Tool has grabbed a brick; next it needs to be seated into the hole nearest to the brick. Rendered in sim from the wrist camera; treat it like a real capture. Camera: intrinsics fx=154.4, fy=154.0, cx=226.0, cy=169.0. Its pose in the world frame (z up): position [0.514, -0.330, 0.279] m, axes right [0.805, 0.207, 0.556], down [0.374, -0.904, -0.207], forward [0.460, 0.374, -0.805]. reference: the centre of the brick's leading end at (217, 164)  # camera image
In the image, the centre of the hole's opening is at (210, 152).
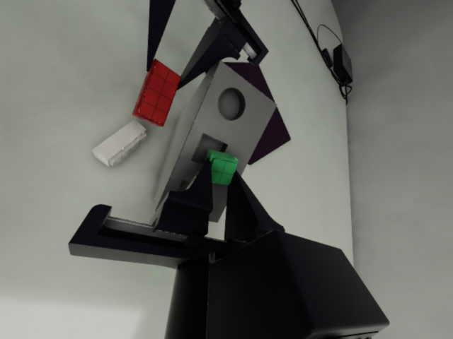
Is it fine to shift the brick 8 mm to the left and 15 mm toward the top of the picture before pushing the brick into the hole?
No. Swing the brick's rear end 7.6 degrees to the right and 4.0 degrees toward the top of the picture, pivoting on its leading end. Twist it 11.0 degrees clockwise, as seen from its rear end. Then make that move, and guide it straight in.

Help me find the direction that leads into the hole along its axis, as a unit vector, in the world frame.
[-0.03, 0.54, -0.84]

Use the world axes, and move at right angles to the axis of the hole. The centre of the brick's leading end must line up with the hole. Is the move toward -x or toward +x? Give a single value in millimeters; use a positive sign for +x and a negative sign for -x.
-14

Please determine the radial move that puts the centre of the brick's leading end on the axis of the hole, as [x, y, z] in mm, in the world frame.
[-14.1, 7.0, 5.0]
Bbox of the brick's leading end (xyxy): [201, 149, 233, 178]
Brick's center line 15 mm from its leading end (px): (220, 169)
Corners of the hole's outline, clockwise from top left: (203, 132), (228, 144), (216, 169), (190, 160)
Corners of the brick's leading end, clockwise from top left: (208, 149), (233, 155), (225, 178), (201, 173)
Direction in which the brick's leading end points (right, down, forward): [-0.25, -0.40, 0.88]
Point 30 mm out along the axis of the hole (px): (218, 159)
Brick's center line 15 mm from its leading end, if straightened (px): (222, 168)
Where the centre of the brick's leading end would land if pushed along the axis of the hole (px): (216, 163)
